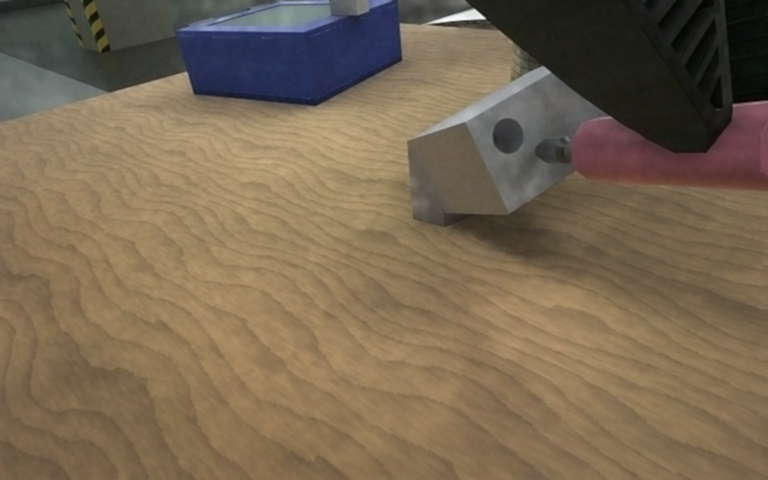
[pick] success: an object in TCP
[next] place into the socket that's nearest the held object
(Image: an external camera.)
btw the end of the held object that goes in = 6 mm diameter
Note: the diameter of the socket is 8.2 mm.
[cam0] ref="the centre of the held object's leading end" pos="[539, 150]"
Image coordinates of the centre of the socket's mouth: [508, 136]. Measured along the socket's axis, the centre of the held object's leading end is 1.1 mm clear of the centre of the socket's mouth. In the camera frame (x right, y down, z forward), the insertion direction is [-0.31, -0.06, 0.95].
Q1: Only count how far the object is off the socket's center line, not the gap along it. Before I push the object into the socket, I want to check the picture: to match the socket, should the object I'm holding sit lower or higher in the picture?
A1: higher

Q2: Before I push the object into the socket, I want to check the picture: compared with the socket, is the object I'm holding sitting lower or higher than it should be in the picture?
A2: lower

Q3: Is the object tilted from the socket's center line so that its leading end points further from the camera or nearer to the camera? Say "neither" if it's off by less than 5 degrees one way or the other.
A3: neither

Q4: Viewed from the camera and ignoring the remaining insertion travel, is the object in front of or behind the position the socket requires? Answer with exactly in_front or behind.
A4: behind

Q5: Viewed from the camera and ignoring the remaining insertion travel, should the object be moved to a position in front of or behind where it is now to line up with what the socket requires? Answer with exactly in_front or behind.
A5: in_front

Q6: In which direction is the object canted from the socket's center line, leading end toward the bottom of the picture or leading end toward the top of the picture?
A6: Up

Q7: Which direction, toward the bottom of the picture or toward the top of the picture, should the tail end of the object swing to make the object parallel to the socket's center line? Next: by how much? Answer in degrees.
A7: Up, 5 degrees
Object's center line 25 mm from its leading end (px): [620, 148]
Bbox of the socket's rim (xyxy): [492, 118, 523, 153]
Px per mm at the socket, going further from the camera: 3.8
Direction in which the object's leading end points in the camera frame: [-0.35, -0.14, 0.93]
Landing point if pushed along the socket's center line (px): [537, 151]
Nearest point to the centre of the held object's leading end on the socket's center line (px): [510, 135]
